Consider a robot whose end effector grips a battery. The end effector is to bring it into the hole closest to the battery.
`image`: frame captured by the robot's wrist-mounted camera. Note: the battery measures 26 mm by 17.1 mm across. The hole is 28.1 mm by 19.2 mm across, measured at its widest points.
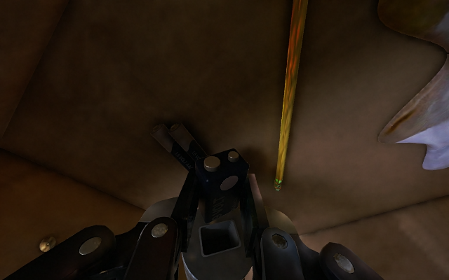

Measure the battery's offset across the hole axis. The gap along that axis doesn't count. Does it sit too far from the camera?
Yes.
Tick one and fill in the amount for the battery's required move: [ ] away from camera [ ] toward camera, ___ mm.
Toward camera, 8 mm
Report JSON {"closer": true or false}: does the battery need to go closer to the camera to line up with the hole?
{"closer": true}
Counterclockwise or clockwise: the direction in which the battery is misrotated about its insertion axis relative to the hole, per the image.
counterclockwise
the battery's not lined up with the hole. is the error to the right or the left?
to the left
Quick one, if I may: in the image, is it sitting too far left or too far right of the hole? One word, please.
left
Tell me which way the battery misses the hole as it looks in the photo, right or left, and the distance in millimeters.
Left, 6 millimeters
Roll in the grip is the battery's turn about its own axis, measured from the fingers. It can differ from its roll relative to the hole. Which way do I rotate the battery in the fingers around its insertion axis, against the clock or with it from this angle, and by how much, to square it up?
With the clock, 31°
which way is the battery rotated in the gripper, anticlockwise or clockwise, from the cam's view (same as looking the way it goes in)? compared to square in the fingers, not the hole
anticlockwise
